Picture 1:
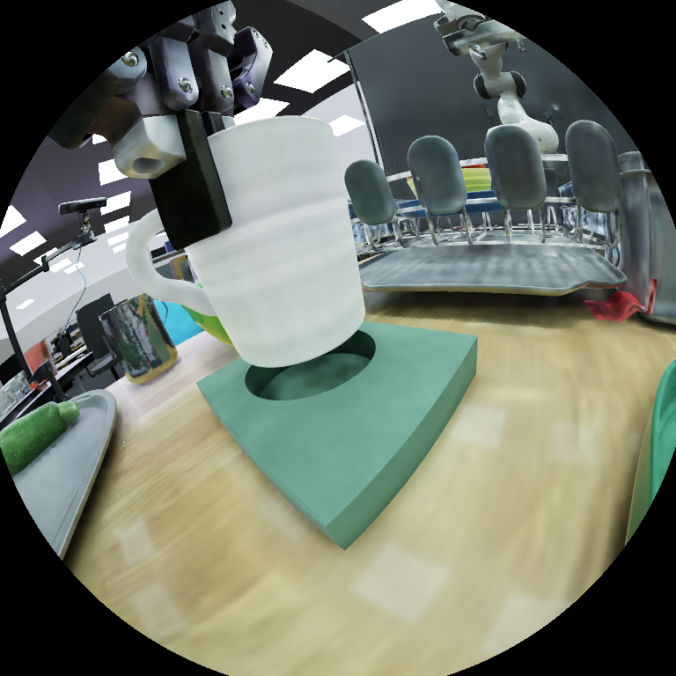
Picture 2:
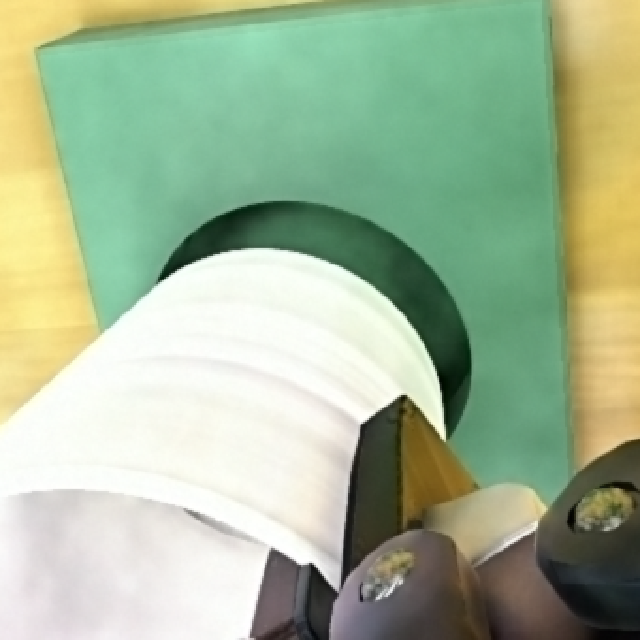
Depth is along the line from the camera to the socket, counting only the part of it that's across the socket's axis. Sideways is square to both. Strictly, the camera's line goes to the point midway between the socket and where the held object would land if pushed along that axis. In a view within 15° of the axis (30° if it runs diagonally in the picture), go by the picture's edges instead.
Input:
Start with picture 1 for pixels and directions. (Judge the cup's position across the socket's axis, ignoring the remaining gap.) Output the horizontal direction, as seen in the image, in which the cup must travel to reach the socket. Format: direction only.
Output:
left
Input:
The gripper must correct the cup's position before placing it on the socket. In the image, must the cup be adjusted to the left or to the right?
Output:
To the left
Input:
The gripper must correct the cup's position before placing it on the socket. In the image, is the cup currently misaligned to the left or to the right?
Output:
To the right
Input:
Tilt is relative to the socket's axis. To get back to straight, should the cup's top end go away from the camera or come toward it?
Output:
Away
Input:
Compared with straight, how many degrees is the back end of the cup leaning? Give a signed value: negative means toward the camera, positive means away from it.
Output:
-8°
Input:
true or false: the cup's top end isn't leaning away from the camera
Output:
true
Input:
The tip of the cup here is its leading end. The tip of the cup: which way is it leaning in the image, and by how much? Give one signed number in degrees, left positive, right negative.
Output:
-2°
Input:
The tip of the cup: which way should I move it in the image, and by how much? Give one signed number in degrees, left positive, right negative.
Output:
2°
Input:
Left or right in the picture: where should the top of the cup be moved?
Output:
Right
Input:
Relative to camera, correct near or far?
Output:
Near
